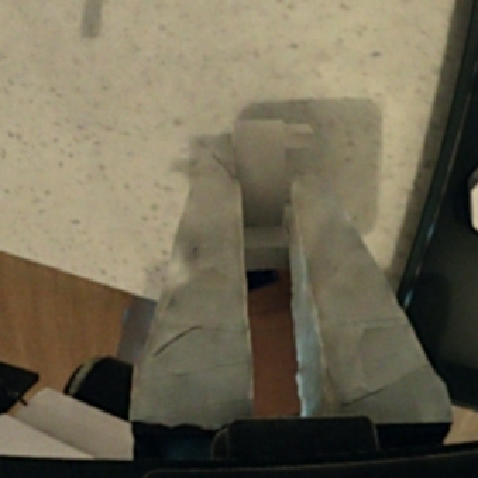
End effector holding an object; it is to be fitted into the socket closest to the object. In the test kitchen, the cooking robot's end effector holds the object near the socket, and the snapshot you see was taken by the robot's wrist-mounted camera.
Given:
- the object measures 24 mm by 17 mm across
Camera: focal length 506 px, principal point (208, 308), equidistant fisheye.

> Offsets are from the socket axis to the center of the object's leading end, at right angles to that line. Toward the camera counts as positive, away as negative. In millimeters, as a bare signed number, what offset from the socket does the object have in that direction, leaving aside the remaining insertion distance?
4

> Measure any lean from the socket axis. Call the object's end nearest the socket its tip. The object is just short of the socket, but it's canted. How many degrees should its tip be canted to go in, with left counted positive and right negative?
-10.1°

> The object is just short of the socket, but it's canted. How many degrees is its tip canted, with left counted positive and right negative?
+10.1°

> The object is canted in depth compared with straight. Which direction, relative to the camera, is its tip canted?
Away from the camera

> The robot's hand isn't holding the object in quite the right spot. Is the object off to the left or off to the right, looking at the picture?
It's off to the right.

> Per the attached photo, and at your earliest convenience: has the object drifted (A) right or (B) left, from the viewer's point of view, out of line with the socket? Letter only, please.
A

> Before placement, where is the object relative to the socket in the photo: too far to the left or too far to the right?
It's too far to the right.
